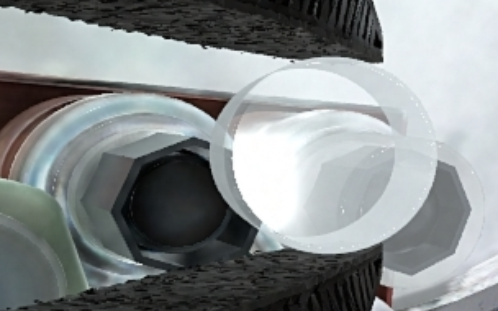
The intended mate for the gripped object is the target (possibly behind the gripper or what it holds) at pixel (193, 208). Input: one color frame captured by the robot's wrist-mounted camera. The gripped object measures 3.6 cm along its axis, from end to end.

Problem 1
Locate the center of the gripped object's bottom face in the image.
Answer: (306, 152)
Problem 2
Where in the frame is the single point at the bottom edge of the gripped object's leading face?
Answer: (284, 235)
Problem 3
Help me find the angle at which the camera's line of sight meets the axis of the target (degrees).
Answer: 15
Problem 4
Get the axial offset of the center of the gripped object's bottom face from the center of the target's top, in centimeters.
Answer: 1.1
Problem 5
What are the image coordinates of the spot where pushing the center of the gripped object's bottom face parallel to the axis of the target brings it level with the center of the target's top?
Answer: (284, 150)
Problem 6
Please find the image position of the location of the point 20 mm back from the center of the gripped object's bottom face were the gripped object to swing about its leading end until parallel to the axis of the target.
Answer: (347, 158)
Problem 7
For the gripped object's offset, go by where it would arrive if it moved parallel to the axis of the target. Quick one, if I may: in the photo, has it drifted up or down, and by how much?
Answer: Up, 14 mm
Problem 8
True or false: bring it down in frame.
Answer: True
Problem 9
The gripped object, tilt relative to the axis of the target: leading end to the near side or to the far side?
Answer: far side
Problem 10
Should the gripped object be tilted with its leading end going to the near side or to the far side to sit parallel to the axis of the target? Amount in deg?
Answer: 12 deg to the near side
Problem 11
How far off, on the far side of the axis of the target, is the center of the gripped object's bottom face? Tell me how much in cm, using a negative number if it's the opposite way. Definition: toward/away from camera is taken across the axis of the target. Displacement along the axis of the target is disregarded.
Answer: 1.3
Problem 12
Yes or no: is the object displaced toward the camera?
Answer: No
